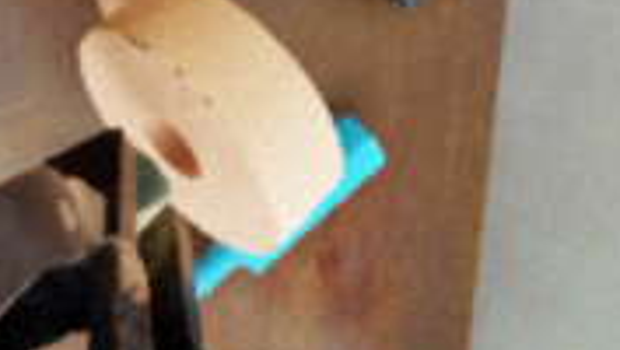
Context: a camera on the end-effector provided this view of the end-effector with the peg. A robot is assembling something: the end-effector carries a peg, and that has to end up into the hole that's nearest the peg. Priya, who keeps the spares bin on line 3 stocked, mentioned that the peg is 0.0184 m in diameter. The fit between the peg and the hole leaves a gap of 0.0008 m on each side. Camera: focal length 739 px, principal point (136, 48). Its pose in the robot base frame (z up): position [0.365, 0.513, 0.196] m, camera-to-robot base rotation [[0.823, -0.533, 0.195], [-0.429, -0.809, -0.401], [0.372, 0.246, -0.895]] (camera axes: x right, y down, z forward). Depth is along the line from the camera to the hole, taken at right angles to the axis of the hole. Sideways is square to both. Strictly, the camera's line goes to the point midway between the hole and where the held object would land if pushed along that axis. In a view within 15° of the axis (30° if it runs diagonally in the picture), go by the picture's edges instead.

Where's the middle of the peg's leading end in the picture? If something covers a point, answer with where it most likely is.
(140, 168)
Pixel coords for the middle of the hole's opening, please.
(170, 145)
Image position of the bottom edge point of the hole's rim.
(198, 178)
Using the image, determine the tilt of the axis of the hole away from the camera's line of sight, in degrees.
70.6 degrees
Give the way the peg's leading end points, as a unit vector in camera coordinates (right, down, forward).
[0.64, -0.62, 0.45]
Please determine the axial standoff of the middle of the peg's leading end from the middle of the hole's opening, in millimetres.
9.7 mm
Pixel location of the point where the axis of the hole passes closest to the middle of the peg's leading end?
(140, 172)
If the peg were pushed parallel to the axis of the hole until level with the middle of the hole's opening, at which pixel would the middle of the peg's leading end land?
(171, 141)
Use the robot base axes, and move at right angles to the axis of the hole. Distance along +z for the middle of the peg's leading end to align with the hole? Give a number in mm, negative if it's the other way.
-1.8
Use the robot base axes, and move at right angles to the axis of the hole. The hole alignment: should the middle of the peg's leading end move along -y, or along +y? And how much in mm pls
-y, 1.8 mm
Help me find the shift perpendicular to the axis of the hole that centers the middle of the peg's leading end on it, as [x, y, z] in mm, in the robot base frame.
[-0.4, -1.8, -1.8]
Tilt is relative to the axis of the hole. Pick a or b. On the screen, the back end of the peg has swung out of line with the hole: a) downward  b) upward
a
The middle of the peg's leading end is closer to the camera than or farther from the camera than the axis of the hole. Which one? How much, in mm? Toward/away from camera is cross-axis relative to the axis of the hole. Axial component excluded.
Unclear from this view: somewhere between 10.0 mm closer and 1.0 mm farther. I'd look again from closer, or from another side.
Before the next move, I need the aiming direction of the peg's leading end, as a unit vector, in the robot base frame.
[0.94, 0.05, -0.32]
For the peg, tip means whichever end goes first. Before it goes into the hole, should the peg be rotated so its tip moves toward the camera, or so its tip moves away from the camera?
It should be rotated so its tip moves toward the camera.
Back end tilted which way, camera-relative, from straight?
Toward the camera.
